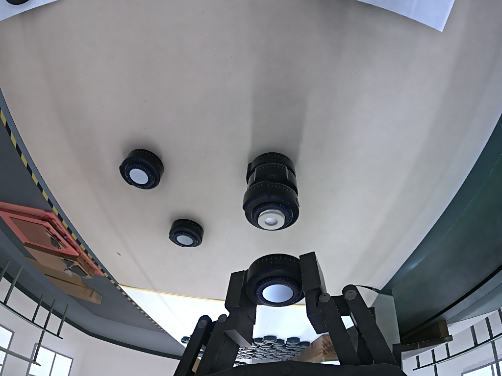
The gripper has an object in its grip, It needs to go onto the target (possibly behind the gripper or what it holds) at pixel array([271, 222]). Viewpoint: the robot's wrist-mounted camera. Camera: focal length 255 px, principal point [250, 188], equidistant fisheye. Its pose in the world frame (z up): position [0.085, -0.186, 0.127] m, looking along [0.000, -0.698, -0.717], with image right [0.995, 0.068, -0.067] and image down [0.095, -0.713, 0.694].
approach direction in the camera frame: [0.07, -0.69, 0.72]
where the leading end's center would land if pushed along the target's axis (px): [276, 230]

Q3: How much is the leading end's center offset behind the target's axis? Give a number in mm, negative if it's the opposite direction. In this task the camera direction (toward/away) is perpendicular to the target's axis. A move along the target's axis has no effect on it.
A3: 7.2

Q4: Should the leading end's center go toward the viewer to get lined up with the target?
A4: yes

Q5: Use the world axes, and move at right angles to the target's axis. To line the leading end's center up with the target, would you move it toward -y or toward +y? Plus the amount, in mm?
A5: 6.8 mm +y
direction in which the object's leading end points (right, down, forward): [0.08, -0.49, 0.87]
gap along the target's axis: 27.2 mm

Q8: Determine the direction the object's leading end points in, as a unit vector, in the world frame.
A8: [0.03, -0.25, -0.97]
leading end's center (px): [276, 274]
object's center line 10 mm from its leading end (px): [275, 290]

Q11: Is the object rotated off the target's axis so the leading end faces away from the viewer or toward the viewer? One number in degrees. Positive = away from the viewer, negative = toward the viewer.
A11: 14.7
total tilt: 14.7 degrees
